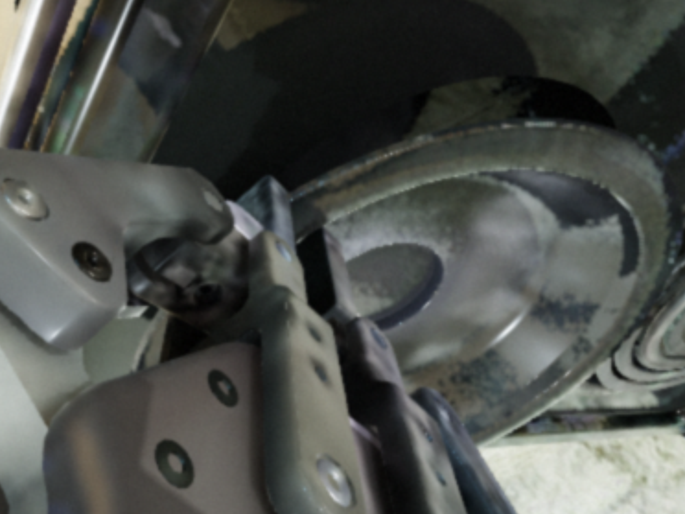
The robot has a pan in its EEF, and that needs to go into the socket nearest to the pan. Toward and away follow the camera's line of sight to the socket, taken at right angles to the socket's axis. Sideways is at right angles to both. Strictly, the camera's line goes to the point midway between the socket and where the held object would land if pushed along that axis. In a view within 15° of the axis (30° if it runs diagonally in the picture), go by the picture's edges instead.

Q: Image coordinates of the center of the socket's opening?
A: (409, 261)
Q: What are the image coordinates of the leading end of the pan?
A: (373, 283)
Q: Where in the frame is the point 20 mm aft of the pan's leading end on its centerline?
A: (395, 325)
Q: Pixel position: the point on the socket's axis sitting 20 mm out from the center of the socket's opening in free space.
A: (435, 303)
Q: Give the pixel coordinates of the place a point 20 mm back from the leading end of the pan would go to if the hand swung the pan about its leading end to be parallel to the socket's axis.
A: (397, 327)
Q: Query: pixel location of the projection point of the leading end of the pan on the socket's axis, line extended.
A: (419, 276)
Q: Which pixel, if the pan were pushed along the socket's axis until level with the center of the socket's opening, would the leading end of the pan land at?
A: (364, 267)
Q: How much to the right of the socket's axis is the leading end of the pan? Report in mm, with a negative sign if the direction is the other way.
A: -16
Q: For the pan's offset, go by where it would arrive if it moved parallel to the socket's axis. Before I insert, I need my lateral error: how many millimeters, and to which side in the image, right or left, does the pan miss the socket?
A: 16 mm, left
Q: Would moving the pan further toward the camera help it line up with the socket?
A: No
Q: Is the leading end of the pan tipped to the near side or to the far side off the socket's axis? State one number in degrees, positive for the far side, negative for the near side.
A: +5
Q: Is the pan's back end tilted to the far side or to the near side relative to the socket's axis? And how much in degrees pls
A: 5 degrees to the near side
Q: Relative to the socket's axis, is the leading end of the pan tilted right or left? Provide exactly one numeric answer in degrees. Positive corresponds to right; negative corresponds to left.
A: +1
